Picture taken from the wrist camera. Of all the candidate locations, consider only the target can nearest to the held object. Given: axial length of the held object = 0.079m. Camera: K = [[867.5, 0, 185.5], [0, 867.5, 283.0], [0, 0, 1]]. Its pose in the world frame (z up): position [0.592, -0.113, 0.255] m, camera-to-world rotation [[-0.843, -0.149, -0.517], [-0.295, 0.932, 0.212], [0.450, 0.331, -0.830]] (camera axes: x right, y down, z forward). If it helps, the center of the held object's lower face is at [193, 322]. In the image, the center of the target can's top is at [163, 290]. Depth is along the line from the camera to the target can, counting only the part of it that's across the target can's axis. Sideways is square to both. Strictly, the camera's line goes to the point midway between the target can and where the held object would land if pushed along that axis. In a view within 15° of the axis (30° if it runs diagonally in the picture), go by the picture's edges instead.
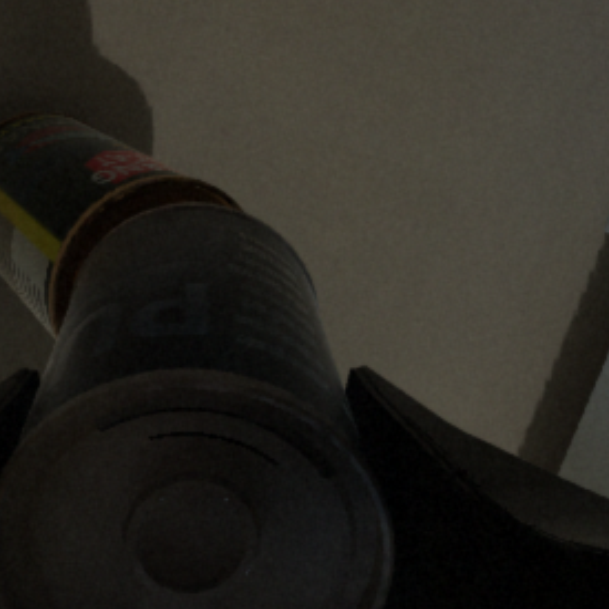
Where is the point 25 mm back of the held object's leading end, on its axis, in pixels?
[191, 374]

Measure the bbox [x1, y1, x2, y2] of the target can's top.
[52, 177, 260, 396]

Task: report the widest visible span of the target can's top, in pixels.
231

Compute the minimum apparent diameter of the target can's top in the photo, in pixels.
194

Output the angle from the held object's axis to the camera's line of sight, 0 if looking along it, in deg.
23

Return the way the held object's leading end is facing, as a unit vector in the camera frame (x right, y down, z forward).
[0.02, -0.35, 0.94]

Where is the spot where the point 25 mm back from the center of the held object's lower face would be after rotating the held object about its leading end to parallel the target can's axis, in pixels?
[253, 370]

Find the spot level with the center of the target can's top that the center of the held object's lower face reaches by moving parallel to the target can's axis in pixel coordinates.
[165, 299]

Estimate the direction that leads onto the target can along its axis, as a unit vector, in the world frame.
[0.00, 0.00, -1.00]

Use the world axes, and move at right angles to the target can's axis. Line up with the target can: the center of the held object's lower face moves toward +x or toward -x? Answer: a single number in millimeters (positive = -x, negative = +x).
-1

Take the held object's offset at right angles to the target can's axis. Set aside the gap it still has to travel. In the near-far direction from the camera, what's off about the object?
It's too far from the camera.

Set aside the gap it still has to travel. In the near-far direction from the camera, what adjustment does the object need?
Move it nearer the camera.

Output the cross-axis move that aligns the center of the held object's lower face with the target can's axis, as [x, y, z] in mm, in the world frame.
[1.2, -2.0, 0.0]

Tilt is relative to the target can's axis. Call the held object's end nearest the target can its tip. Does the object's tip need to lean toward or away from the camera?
It needs to lean toward the camera.

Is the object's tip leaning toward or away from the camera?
It's leaning away from the camera.

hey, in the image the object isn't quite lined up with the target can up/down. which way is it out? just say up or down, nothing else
down

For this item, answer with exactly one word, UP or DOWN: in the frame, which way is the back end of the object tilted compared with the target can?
DOWN

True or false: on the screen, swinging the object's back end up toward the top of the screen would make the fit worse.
False

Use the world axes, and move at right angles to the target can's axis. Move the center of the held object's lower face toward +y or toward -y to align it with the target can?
-y
